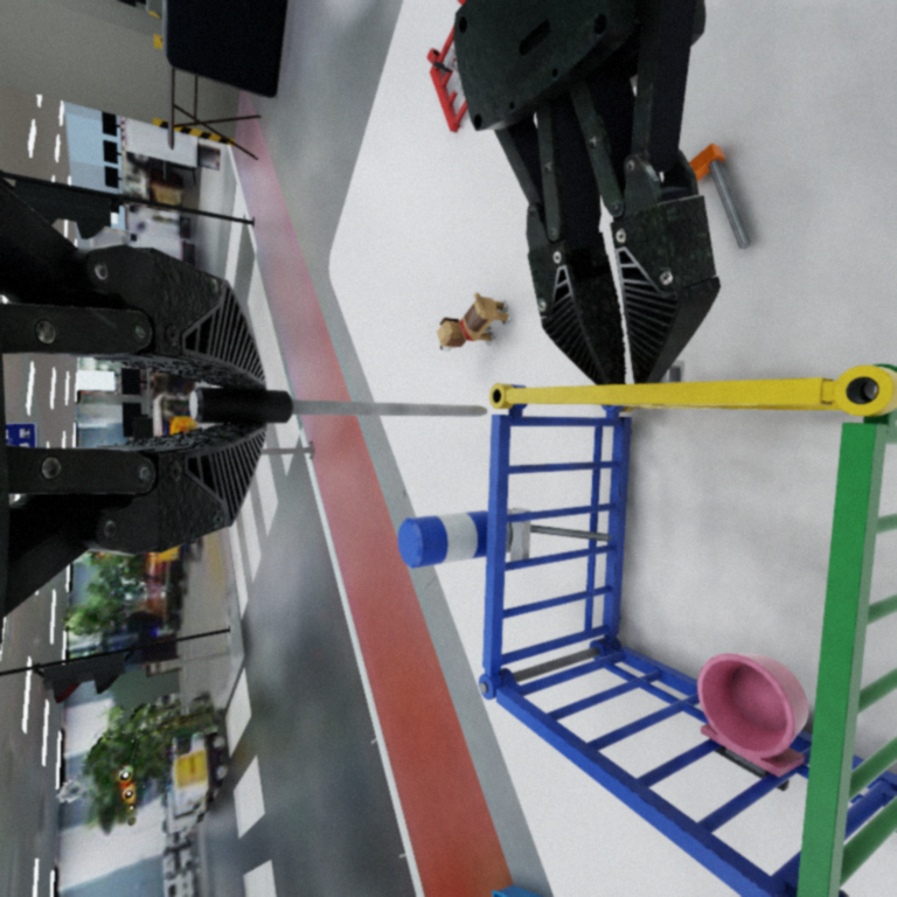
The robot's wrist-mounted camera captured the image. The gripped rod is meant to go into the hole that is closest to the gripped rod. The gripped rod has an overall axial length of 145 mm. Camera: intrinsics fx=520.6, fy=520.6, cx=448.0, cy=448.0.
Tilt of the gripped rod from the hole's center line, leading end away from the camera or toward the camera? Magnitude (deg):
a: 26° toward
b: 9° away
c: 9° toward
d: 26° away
b
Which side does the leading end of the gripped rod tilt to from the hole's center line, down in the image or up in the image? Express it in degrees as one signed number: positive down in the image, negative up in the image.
0
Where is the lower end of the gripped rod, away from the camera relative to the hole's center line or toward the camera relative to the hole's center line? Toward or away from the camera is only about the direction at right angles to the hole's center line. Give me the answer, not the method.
Toward
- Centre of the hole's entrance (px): (496, 396)
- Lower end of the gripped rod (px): (485, 411)
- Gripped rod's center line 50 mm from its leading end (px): (409, 409)
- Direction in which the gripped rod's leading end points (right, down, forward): [0.76, -0.03, 0.65]
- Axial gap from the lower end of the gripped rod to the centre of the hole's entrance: 8.5 mm
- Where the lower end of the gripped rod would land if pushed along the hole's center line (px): (497, 411)
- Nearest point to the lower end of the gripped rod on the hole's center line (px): (484, 395)
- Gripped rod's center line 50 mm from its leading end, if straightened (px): (401, 409)
